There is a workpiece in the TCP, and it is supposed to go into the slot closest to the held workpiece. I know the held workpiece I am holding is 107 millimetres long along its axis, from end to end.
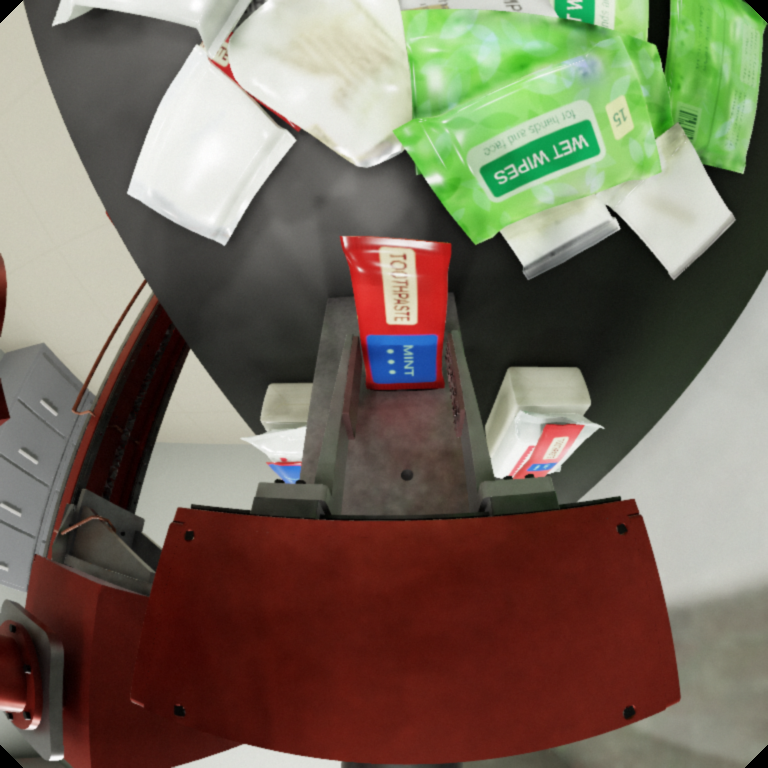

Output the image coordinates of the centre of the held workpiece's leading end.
(405, 388)
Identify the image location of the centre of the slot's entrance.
(405, 386)
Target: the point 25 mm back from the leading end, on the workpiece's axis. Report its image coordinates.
(403, 362)
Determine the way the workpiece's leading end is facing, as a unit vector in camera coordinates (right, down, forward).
[0.09, 0.59, 0.80]
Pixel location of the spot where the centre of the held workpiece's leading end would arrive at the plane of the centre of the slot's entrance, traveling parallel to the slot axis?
(405, 390)
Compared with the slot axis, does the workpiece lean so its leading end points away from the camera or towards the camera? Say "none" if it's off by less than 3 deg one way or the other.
none
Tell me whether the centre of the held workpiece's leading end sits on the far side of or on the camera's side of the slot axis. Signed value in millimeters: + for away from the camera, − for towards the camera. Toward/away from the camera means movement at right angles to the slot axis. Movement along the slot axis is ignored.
-2
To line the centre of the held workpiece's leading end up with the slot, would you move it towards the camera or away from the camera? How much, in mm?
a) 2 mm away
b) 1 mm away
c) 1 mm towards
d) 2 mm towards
a
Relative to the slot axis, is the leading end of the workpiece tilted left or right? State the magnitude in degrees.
1 deg right
